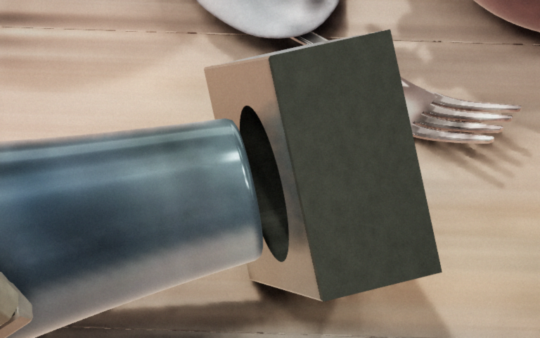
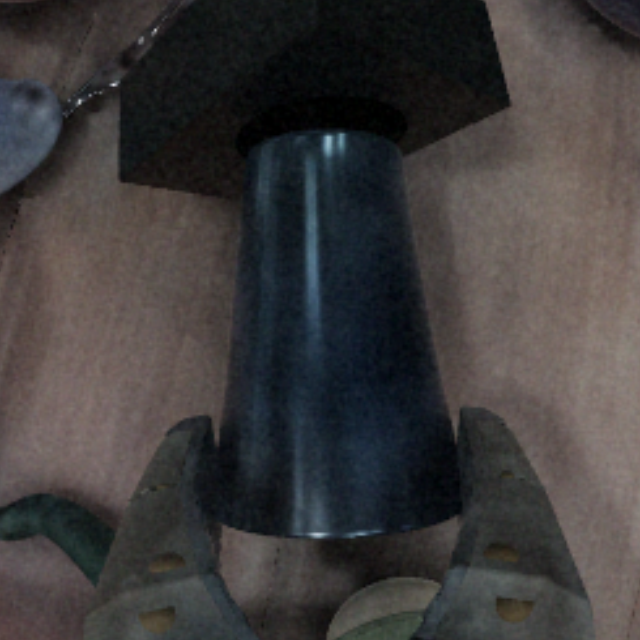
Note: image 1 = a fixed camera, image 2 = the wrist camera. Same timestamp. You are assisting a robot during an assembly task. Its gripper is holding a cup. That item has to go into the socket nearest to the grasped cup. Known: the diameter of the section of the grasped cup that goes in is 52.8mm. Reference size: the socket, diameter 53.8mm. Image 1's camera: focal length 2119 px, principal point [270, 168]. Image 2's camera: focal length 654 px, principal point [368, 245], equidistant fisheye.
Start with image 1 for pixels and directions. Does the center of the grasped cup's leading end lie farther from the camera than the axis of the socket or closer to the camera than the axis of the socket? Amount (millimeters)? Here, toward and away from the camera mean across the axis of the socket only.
closer, 0.2 mm

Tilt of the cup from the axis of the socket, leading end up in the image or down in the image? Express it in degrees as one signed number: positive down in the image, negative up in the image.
1

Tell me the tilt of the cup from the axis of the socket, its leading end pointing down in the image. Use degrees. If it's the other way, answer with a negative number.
1

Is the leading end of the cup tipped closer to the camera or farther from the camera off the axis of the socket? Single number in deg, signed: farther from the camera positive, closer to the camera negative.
-7

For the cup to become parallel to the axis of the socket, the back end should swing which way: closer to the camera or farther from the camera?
closer
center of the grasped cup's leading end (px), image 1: [248, 187]
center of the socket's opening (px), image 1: [263, 184]
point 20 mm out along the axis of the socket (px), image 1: [206, 197]
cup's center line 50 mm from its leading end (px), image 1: [101, 219]
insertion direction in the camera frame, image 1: [0.95, -0.22, 0.22]
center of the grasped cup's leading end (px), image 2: [323, 153]
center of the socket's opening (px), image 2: [321, 137]
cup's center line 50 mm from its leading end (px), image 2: [328, 316]
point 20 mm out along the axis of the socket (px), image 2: [328, 198]
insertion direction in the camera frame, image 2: [-0.13, -0.96, 0.25]
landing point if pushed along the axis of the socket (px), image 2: [322, 137]
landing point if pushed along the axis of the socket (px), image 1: [263, 184]
